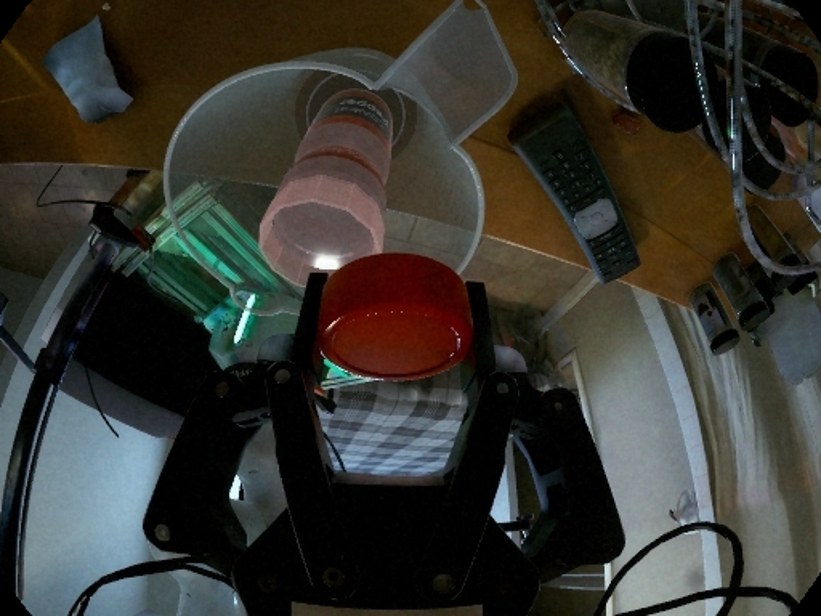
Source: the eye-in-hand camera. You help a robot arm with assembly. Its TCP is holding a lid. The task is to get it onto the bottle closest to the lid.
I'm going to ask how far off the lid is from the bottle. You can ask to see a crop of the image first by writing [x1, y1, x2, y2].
[210, 100, 650, 540]
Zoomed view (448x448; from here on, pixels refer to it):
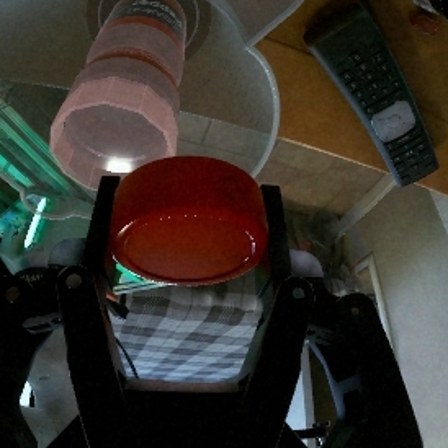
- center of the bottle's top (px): (110, 154)

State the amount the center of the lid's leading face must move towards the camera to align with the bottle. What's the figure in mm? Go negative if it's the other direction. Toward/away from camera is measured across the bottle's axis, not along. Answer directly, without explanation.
7.8

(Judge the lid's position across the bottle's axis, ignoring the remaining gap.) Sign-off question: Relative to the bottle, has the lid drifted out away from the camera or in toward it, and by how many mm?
Out away from the camera, 7.8 mm

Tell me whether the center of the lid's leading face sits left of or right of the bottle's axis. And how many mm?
right, 31.2 mm
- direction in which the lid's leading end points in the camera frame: [-0.03, -0.80, 0.61]
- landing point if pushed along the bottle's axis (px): (189, 179)
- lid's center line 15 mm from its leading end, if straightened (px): (186, 243)

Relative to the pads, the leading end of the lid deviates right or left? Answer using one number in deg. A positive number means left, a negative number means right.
2
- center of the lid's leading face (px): (188, 208)
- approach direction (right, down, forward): [0.00, -0.80, 0.60]
